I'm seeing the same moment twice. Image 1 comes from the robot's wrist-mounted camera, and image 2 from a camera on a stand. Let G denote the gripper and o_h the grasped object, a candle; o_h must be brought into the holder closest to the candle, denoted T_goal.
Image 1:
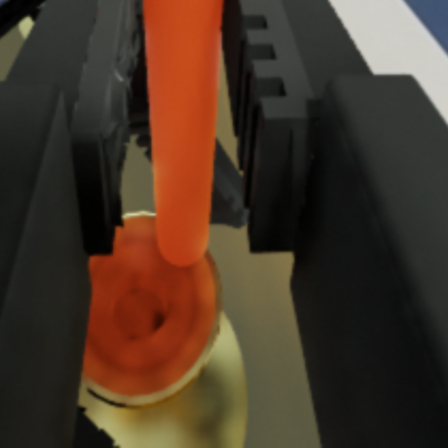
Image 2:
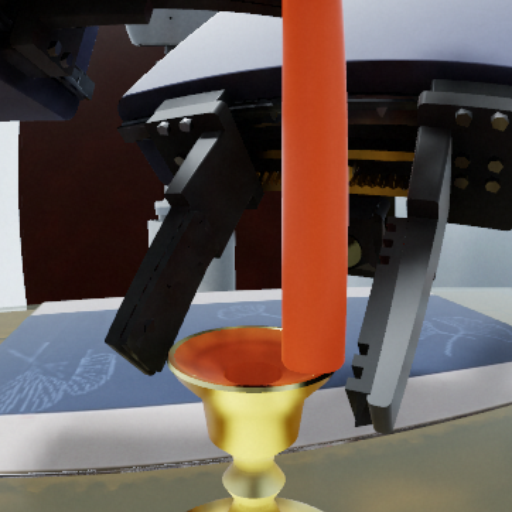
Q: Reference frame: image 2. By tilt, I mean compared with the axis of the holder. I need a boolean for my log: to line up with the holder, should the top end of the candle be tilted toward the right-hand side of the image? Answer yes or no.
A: yes

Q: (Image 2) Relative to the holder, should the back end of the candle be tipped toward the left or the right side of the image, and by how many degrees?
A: Toward the right side, 2 degrees

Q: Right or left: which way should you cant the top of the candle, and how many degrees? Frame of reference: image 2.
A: Right, 2 degrees

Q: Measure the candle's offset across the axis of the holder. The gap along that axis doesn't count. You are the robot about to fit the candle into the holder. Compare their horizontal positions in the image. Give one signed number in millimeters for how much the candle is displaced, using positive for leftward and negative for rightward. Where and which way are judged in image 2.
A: -11.6 mm

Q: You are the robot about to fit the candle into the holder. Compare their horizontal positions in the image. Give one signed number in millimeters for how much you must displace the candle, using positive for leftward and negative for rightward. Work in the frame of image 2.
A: +11.6 mm

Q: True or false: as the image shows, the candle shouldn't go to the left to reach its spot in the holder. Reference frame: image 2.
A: False

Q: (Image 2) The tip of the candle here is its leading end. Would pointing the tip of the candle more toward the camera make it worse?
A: Yes

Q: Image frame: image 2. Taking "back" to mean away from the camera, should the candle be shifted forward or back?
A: back
